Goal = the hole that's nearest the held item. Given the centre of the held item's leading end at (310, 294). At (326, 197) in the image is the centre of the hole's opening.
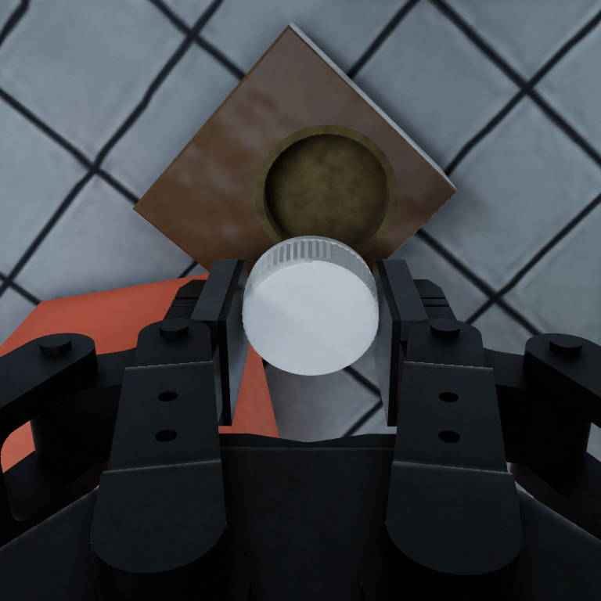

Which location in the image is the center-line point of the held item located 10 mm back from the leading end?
(310, 316)
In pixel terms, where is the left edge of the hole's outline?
(263, 199)
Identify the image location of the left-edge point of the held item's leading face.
(246, 295)
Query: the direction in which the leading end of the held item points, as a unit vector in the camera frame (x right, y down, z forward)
[0.01, -0.48, 0.88]
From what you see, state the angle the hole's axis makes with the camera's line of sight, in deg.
15 degrees
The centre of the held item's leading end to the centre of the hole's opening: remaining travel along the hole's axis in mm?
21 mm
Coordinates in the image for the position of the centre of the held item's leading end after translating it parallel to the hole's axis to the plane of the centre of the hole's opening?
(310, 261)
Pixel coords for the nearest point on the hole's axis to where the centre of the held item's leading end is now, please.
(327, 223)
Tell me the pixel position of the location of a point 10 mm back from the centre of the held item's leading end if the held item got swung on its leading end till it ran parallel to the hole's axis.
(310, 312)
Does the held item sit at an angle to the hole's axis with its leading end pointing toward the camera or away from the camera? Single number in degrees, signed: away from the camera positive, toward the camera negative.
-6
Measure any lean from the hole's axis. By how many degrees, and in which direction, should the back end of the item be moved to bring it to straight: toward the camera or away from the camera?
6°, toward the camera
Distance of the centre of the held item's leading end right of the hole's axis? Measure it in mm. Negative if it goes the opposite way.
-4
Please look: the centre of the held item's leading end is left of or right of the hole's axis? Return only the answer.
left
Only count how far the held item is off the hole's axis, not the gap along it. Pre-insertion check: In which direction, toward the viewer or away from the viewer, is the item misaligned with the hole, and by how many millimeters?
Away from the viewer, 17 mm
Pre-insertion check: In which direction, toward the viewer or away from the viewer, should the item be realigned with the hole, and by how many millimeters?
Toward the viewer, 17 mm
